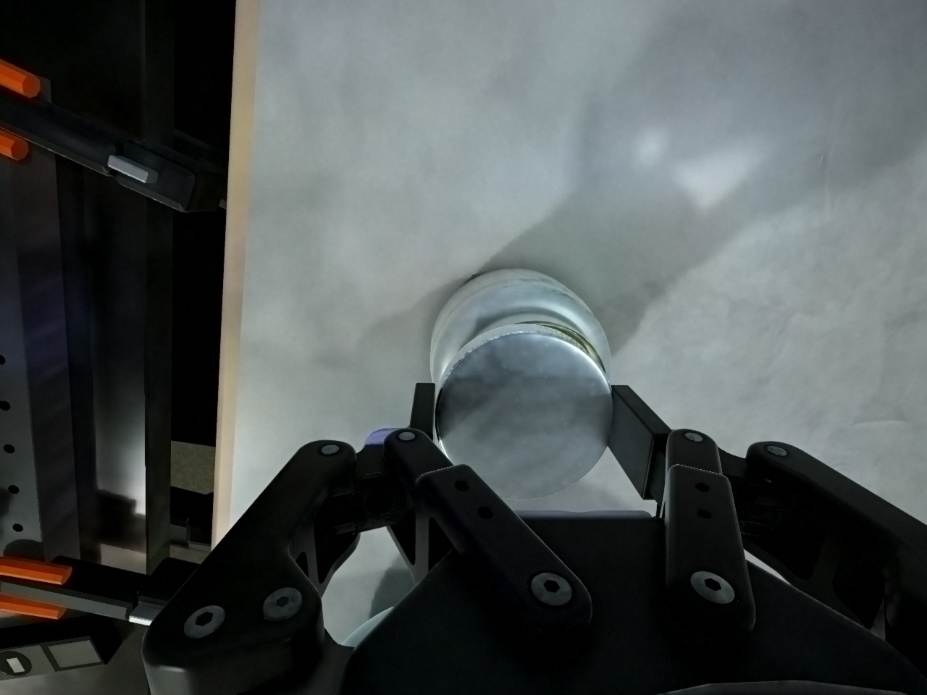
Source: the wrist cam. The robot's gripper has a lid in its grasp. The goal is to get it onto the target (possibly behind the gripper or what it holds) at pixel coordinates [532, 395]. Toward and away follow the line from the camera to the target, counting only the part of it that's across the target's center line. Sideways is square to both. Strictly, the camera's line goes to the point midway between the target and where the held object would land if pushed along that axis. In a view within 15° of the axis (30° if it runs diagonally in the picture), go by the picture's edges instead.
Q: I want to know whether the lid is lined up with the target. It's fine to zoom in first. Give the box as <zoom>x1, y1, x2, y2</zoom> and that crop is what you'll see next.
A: <zoom>390, 270, 690, 570</zoom>
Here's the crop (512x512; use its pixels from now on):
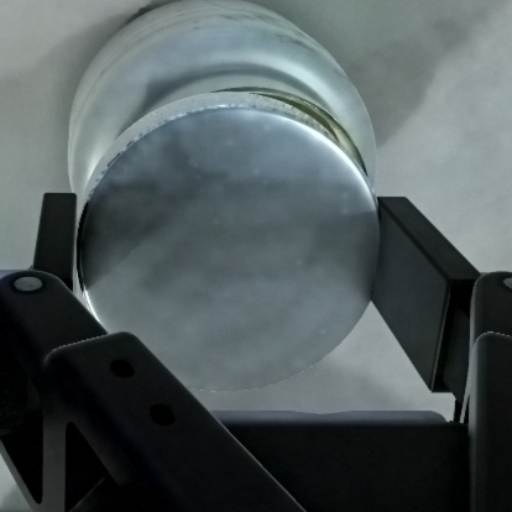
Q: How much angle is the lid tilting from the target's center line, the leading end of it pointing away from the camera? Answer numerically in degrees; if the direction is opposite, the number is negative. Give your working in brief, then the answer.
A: If it were straight, the lid would be seen about 27° from end-on
It's seen about 23° from end-on
Its rear end leans 27 - 23 = 4° nearer to the camera, so its leading end points further from the camera
So: 4
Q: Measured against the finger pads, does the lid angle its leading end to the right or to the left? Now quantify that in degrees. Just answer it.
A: Right, 1 degree
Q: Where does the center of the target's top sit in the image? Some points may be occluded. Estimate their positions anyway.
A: [241, 213]
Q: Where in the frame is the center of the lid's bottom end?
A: [222, 233]
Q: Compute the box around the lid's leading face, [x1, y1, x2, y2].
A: [77, 91, 365, 363]
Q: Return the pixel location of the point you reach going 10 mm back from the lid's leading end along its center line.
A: [229, 251]
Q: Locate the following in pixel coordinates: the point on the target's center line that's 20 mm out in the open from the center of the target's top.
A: [260, 254]
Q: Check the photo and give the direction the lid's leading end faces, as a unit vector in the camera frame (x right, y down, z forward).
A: [-0.02, -0.25, 0.97]
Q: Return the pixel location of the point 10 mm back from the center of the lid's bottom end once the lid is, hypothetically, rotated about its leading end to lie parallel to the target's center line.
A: [230, 254]
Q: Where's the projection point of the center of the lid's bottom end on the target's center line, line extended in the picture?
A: [246, 223]
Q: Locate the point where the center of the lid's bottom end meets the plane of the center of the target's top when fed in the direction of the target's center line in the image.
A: [218, 223]
